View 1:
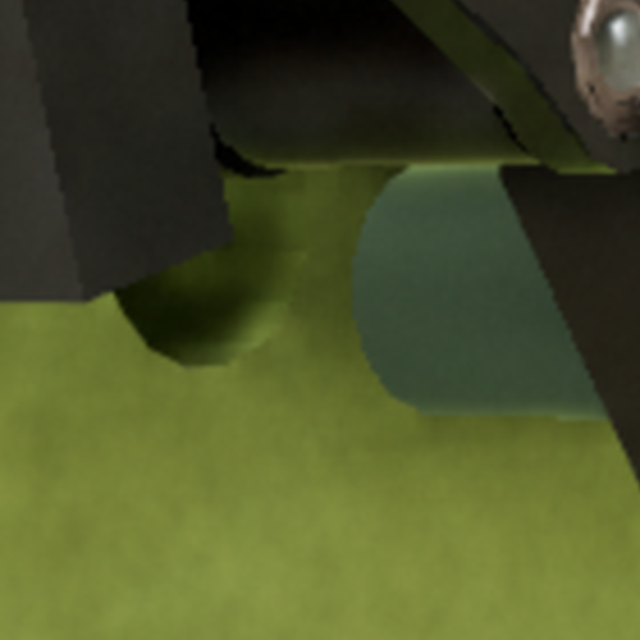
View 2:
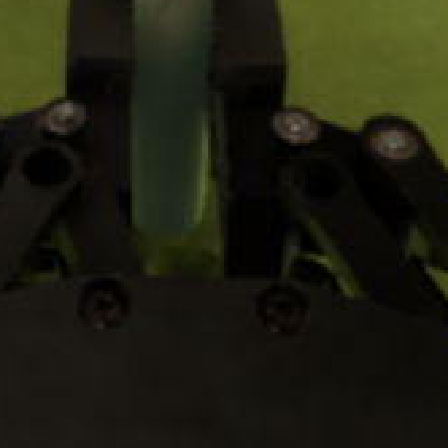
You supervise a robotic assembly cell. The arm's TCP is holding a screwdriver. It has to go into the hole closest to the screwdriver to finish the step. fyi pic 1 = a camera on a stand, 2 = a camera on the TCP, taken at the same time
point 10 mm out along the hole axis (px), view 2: (189, 225)
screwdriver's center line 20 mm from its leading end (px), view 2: (169, 93)
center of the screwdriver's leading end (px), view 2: (165, 211)

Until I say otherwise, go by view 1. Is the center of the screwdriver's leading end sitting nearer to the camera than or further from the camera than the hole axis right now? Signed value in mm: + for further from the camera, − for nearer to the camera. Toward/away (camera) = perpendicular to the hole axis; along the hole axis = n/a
5
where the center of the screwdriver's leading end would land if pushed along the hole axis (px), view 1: (299, 287)

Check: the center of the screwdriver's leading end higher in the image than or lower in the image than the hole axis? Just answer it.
lower

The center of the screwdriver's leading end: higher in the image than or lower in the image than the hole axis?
lower
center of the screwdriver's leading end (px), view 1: (418, 287)
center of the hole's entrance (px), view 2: (187, 282)
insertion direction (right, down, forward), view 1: [-0.76, 0.07, 0.64]
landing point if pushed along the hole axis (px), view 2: (163, 247)
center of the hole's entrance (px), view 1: (206, 220)
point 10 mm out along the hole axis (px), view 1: (395, 217)

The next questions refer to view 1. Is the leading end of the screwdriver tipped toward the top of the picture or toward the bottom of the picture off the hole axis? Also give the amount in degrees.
0 deg

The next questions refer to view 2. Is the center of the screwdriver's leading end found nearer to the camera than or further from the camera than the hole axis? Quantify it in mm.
5 mm further
